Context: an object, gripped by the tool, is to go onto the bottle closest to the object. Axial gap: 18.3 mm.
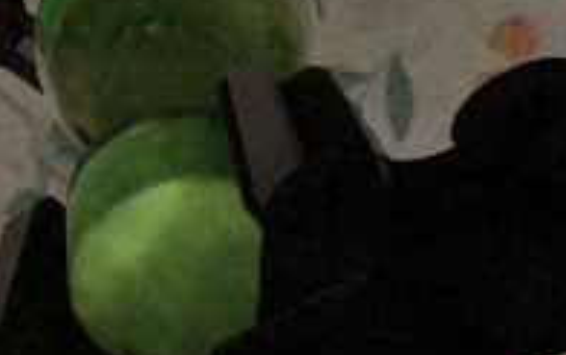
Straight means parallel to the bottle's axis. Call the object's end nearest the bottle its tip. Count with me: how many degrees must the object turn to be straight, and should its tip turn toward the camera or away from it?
10 degrees, away from the camera.
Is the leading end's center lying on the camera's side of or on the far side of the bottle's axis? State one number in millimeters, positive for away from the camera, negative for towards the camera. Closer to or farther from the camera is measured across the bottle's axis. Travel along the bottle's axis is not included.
2.6
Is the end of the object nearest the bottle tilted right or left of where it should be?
left
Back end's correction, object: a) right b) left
b
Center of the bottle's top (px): (175, 134)
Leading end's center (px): (176, 200)
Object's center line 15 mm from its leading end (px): (189, 273)
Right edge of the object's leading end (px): (283, 194)
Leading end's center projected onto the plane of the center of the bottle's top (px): (177, 150)
